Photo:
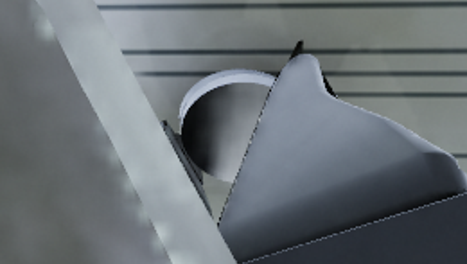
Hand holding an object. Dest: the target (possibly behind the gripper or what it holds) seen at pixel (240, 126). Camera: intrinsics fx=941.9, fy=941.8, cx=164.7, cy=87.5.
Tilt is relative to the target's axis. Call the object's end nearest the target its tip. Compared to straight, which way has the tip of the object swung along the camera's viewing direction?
Away from the camera
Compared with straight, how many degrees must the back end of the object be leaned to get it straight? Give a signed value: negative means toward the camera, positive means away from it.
+5°
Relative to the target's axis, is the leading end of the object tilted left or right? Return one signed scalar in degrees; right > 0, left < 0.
0
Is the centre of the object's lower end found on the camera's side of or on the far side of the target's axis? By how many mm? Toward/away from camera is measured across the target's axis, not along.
2.4 mm to the camera's side
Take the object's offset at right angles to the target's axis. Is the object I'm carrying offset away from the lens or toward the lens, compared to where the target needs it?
It's offset toward the lens.
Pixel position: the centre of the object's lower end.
(244, 122)
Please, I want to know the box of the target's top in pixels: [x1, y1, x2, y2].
[179, 77, 302, 170]
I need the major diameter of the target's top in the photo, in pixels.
124
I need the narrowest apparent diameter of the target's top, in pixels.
92
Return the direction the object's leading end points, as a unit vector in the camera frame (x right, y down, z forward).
[0.07, -0.56, 0.83]
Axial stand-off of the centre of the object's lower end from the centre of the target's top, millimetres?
2.0 mm
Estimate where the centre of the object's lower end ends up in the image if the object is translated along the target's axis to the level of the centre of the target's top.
(244, 114)
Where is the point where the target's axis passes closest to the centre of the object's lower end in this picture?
(240, 134)
